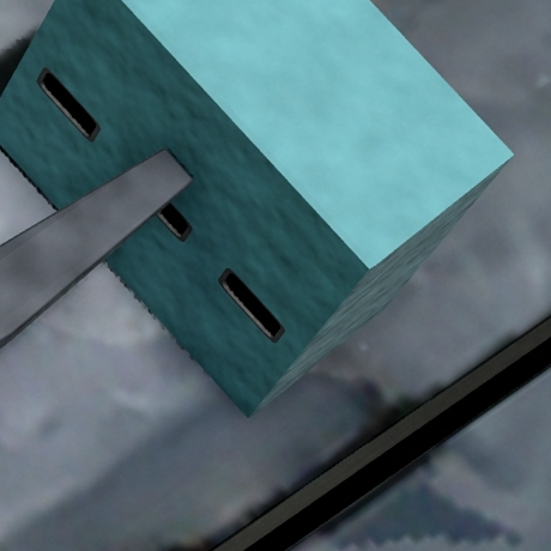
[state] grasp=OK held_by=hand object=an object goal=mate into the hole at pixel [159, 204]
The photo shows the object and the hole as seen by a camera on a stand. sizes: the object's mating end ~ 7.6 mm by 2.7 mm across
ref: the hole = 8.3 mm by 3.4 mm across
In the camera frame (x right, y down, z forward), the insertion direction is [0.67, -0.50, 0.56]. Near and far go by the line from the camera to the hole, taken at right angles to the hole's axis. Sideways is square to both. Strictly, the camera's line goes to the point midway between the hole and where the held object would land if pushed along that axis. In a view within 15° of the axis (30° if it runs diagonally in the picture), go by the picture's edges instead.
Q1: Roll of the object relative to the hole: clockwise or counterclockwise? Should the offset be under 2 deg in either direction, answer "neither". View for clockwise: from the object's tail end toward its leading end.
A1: neither

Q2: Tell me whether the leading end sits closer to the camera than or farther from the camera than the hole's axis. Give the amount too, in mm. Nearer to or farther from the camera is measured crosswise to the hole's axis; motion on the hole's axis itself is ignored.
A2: closer, 8 mm

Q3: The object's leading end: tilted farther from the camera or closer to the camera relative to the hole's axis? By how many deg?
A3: closer, 2 deg
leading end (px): (178,164)
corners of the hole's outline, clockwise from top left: (139,170), (189,224), (179,238), (129,184)
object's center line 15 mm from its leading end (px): (82,235)
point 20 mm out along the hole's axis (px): (33,297)
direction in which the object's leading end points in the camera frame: [0.68, -0.50, 0.53]
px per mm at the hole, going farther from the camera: 4.8

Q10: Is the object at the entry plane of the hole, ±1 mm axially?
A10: yes
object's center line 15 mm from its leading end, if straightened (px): (84,234)
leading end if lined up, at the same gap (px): (158,205)
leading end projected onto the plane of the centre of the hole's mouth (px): (180,163)
